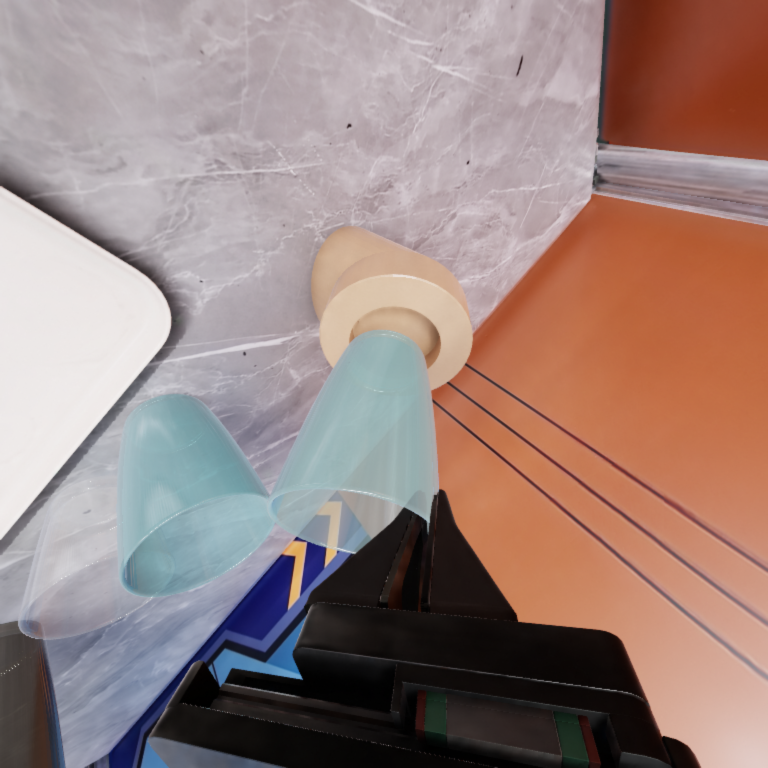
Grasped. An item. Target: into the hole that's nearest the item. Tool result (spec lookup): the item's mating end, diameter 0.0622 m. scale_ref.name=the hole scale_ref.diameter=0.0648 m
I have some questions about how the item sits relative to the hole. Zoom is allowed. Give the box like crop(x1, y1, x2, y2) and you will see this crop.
crop(200, 210, 530, 540)
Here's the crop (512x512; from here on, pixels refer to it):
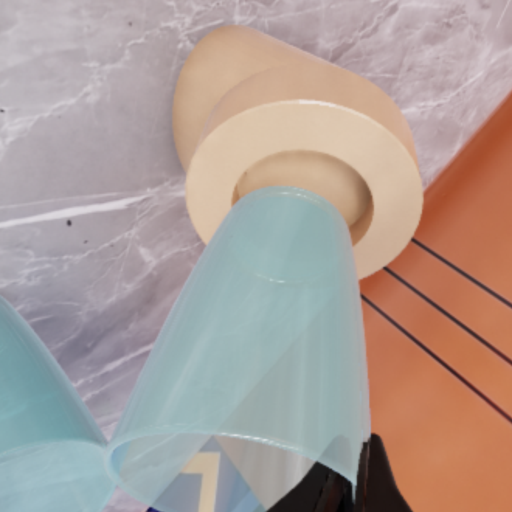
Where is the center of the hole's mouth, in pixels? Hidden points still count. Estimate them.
[301, 211]
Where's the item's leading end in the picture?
[287, 234]
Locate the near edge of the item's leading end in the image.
[292, 184]
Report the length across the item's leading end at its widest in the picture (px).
124
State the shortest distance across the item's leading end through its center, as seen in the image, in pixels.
91
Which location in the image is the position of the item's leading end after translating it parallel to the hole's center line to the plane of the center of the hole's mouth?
[289, 221]
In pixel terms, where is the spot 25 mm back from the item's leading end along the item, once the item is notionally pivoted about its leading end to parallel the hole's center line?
[282, 274]
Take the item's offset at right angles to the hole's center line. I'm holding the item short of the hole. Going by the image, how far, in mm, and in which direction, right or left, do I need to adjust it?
5.4 mm, right
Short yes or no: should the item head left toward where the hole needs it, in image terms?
No
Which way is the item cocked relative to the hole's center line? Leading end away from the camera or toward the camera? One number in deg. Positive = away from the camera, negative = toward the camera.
-0.6
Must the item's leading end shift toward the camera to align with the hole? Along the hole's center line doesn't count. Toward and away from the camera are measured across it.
Yes
